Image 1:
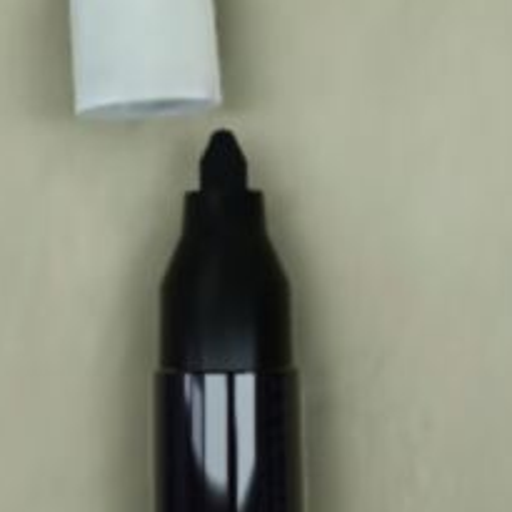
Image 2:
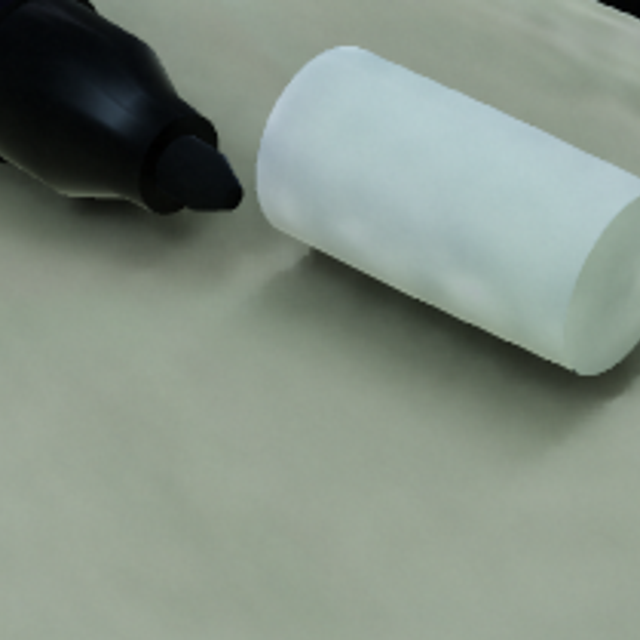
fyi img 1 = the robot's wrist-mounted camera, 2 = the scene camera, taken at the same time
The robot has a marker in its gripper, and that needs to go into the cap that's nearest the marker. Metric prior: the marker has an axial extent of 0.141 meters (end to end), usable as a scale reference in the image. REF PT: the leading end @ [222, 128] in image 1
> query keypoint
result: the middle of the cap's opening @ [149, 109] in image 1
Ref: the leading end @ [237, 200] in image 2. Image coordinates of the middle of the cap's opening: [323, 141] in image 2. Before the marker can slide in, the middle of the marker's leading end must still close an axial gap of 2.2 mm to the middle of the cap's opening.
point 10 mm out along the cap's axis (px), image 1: [156, 211]
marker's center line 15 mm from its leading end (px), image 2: [105, 119]
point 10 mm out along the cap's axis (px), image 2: [225, 95]
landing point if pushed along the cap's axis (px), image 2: [259, 211]
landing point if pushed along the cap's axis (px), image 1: [220, 106]
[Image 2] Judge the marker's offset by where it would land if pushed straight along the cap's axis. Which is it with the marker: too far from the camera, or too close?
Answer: Too close to the camera, 3.5 mm.
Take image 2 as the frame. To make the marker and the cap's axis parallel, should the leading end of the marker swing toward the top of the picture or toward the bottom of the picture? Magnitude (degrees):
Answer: up, 4 deg
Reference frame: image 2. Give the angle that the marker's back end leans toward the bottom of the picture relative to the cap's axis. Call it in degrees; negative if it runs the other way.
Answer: -4
